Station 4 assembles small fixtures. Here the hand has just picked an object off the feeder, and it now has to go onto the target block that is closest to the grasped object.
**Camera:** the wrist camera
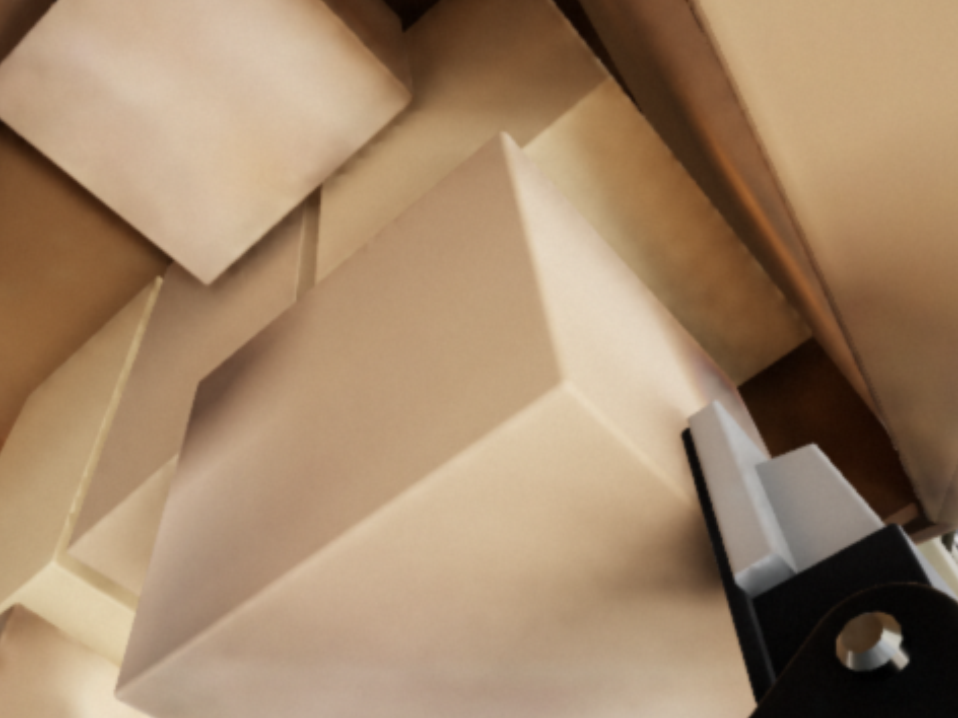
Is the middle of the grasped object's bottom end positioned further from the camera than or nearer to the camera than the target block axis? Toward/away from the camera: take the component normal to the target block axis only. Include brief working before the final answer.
Leading end at (469, 382), target block at (567, 331)
Gap along the axis ≈ 2.0 mm
Pushed straight on, it lands at (468, 375)
Its miss has a component of 17.2 px further from the camera
Scale that way ≈ 5.35 px/mm
Offset = 17.2 / 5.35 = 3.2 mm
Answer: further

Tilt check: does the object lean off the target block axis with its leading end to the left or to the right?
right

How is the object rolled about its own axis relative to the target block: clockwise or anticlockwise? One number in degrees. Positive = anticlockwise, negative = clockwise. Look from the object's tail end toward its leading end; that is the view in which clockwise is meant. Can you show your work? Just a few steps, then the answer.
Across its leading end, its midline runs from (331, 482) to (629, 266)
Matched to the target block, that would run from (329, 480) to (631, 268)
So it's rolled about 1° anticlockwise
Answer: 1

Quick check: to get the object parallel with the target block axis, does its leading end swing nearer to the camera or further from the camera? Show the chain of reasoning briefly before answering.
If it were straight, the object would be seen about 35° from end-on
It's seen about 37° from end-on
Its tail end leans 37 - 35 = 2° further from the camera, so its leading end points nearer to the camera
Answer: further
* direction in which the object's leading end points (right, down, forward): [-0.04, -0.56, 0.83]
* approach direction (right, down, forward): [-0.07, -0.52, 0.85]
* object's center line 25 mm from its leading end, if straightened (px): (489, 489)
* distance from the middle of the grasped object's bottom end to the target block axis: 16.8 mm
